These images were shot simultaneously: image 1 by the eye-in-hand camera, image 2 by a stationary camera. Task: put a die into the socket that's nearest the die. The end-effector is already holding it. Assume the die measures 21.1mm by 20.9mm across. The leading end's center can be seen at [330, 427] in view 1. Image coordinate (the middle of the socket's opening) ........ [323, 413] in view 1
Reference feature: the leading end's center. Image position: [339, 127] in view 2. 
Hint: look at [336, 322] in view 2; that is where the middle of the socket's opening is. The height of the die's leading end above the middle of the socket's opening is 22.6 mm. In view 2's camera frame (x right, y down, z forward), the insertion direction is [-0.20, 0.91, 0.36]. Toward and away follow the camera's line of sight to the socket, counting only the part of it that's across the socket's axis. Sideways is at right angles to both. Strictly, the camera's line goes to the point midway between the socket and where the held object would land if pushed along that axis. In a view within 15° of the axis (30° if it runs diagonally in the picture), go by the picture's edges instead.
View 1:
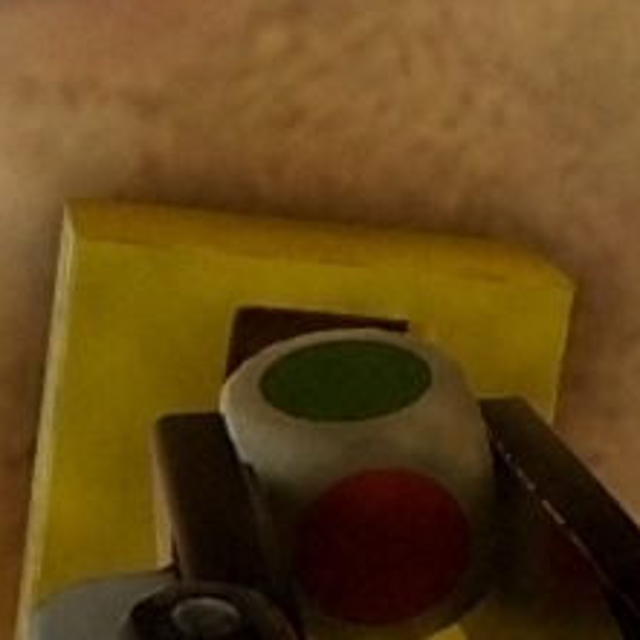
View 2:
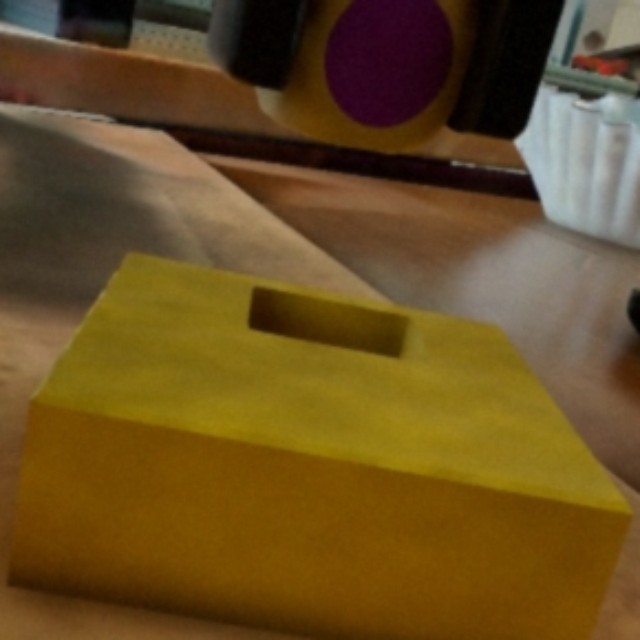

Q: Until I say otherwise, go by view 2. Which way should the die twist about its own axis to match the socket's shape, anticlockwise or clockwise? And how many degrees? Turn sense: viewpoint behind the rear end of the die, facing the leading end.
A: Clockwise, 15°
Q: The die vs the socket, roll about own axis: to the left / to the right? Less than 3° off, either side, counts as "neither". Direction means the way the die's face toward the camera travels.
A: Right
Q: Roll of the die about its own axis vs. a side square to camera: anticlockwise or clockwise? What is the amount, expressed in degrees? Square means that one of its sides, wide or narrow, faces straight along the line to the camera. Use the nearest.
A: Anticlockwise, 19°
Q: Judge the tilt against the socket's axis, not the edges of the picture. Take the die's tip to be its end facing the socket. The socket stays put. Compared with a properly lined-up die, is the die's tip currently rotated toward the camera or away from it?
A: The tip is rotated 8° away from the camera.
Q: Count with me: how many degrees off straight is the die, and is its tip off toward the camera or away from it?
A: 8 degrees, away from the camera.
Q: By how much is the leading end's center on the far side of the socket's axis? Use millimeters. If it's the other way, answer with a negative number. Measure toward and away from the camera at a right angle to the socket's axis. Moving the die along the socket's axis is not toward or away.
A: 6
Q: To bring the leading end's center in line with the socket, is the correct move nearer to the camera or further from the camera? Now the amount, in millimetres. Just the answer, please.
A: Nearer, 6 mm
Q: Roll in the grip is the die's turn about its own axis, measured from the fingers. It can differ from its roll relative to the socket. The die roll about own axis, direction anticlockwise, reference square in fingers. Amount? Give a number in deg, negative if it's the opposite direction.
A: 6
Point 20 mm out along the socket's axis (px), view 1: [360, 483]
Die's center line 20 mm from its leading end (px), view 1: [376, 539]
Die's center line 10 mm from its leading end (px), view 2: [360, 44]
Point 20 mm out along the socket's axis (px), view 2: [372, 162]
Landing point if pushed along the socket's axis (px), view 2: [301, 303]
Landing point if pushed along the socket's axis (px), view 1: [291, 354]
